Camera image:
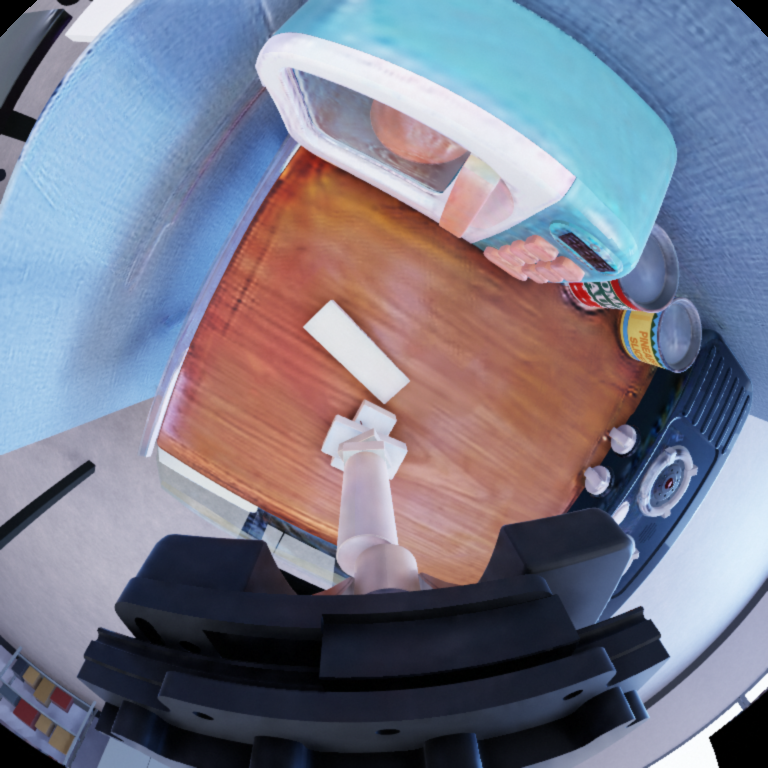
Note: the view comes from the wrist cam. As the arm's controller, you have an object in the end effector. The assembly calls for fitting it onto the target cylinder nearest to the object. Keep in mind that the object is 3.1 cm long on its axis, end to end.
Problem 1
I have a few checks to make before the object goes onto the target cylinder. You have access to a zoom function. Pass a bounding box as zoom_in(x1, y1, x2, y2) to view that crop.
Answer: zoom_in(280, 490, 460, 670)
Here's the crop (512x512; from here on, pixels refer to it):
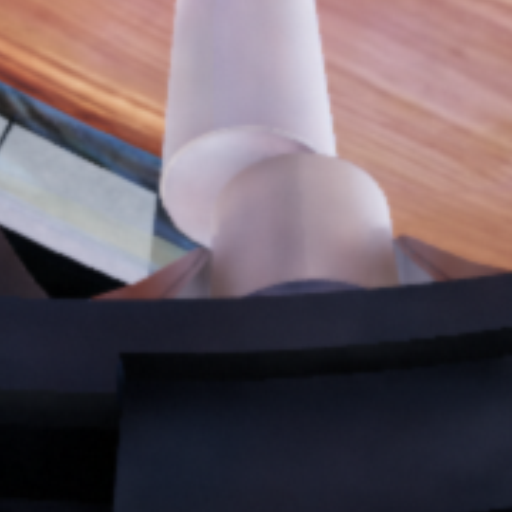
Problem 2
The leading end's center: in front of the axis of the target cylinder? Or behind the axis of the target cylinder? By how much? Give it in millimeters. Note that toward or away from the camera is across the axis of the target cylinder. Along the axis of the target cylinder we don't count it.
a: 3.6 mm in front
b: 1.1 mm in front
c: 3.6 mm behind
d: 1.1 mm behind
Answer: c
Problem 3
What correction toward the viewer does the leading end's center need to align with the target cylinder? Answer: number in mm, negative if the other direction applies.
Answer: 3.6
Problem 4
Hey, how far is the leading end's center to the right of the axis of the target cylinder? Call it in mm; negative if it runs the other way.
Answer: 8.1
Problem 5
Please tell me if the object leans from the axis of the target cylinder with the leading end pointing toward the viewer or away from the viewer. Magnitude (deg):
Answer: 4° away
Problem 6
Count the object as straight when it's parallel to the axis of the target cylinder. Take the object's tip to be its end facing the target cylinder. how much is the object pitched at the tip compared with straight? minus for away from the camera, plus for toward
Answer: -4°
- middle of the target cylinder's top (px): [250, 197]
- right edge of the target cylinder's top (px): [341, 193]
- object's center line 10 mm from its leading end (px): [302, 256]
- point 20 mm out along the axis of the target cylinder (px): [251, 281]
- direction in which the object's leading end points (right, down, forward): [-0.03, -0.18, 0.98]
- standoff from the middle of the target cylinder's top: 1.9 mm
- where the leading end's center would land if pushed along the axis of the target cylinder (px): [299, 210]
